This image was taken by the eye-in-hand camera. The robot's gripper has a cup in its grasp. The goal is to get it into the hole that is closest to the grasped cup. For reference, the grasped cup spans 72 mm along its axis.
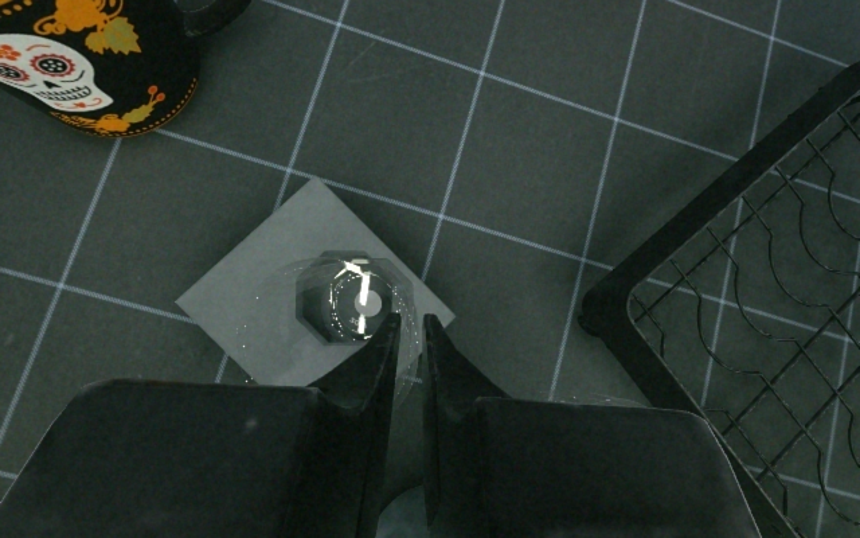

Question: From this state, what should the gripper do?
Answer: Tilt the cup's tail end 11 deg to the right and 15 deg toward the top of the picture, pivoting on its leading end. Shift the cup 14.6 mm to the left and 1.7 mm toward the top of the picture. Then slide it straight in.
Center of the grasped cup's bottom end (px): (371, 300)
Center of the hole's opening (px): (344, 297)
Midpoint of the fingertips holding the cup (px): (413, 308)
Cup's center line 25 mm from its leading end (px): (359, 313)
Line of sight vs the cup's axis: 18 deg
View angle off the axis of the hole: 5 deg
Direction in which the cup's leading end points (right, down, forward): [0.07, -0.16, 0.98]

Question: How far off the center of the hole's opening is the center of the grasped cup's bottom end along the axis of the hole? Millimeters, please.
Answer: Can't tell exactly from nearly end-on: probably 0 to 22 mm. A look from the side would help.
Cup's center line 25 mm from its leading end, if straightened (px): (369, 299)
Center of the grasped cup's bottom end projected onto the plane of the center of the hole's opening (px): (371, 300)
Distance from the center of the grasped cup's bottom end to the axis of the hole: 14.7 mm
